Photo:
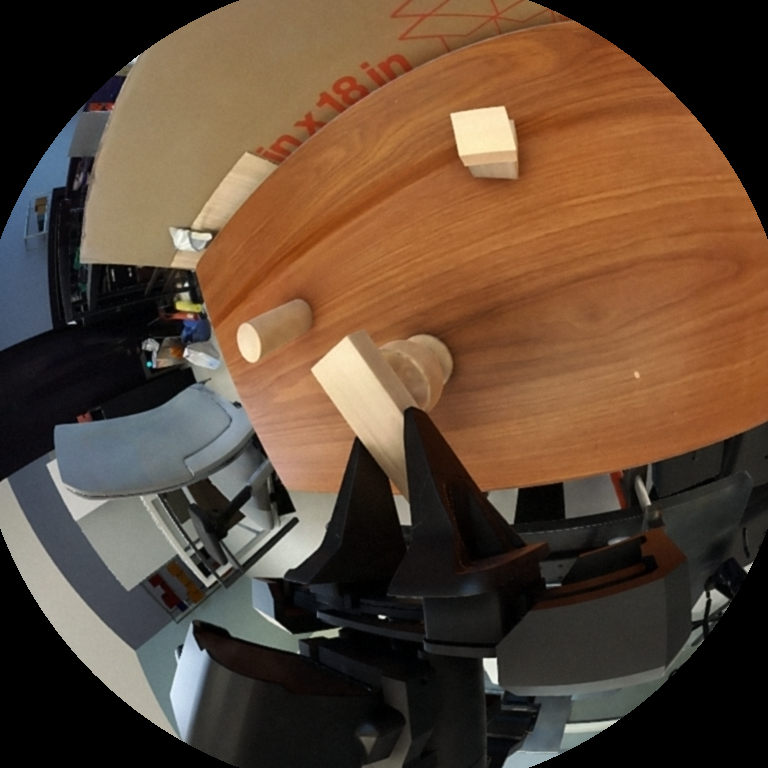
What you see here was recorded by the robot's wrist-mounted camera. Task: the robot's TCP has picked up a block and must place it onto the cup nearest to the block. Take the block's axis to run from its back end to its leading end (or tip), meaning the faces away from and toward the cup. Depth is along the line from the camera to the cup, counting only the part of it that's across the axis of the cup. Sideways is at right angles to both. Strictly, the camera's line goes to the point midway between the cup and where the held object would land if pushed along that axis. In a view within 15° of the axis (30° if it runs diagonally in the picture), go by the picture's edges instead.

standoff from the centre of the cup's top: 19 mm

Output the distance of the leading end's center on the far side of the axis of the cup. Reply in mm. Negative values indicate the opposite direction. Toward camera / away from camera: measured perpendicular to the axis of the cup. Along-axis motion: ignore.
-4

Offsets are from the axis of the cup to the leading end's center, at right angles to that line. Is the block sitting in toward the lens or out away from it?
in
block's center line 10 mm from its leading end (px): x=389, y=431

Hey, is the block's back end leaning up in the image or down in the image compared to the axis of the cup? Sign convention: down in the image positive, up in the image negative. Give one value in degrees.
1
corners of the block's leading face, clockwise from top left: x=328, y=360, x=364, y=328, x=471, y=481, x=426, y=495

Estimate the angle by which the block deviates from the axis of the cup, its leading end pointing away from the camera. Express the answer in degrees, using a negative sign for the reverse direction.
-1
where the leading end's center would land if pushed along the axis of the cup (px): x=413, y=405
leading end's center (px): x=398, y=421
